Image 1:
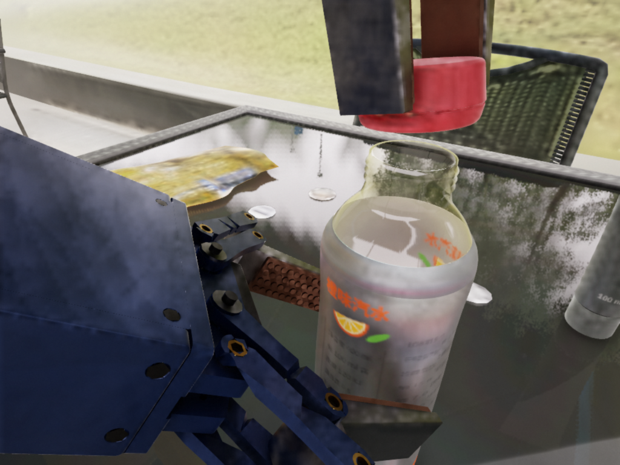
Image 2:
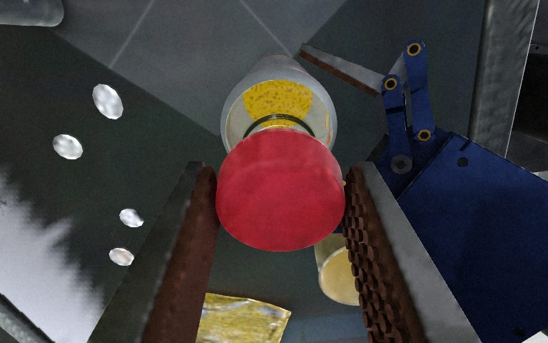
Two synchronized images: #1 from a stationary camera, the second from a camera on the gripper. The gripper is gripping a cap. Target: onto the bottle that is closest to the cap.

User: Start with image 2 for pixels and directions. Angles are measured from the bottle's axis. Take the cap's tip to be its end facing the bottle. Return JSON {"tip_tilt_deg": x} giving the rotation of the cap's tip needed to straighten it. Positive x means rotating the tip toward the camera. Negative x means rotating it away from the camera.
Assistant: {"tip_tilt_deg": -9}
